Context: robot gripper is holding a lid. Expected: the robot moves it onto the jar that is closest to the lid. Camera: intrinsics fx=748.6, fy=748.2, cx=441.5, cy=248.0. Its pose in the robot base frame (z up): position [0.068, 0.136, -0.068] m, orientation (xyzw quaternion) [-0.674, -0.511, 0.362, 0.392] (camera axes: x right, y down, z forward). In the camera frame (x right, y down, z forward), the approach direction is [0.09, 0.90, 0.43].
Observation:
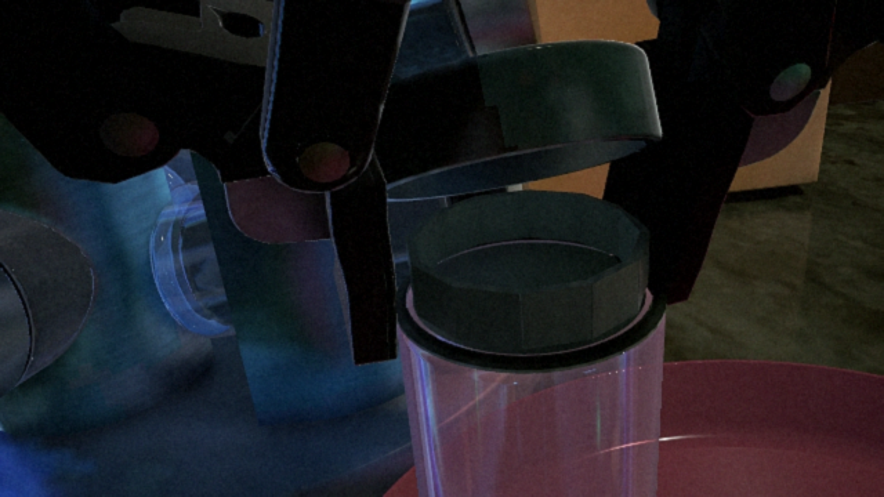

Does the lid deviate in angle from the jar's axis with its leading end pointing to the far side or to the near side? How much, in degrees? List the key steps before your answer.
If it were straight, the lid would be seen about 70° from end-on
It's seen about 96° from end-on
Its tail end leans 96 - 70 = 26° to the far side, so its leading end points to the near side
Answer: near side, 26 degrees
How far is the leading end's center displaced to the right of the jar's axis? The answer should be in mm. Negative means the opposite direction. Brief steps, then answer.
Leading end at [512, 172], jar at [525, 234]
Gap along the axis ≈ 10.7 mm
Pushed straight on, it lands at [515, 238]
Its miss has a component of 9.7 px left
Scale that way ≈ 6.51 px/mm
Offset = 9.7 / 6.51 = 1.5 mm
Answer: -1.5
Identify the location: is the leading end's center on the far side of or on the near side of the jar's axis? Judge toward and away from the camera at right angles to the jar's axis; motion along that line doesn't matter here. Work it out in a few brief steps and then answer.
Leading end at [512, 172], jar at [525, 234]
Gap along the axis ≈ 10.7 mm
Pushed straight on, it lands at [515, 238]
Its miss has a component of 3.4 px to the near side
Scale that way ≈ 2.74 px/mm
Offset = 3.4 / 2.74 = 1.2 mm
Answer: near side
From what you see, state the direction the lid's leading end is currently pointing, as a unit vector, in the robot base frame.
[0.46, 0.00, -0.89]
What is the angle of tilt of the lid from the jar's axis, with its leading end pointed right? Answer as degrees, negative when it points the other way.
8
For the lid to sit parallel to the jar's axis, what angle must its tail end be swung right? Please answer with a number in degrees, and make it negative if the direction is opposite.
8
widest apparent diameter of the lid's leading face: 301 px
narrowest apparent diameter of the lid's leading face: 32 px
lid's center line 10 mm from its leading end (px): [499, 106]
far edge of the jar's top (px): [522, 189]
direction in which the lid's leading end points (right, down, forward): [0.18, 0.98, -0.02]
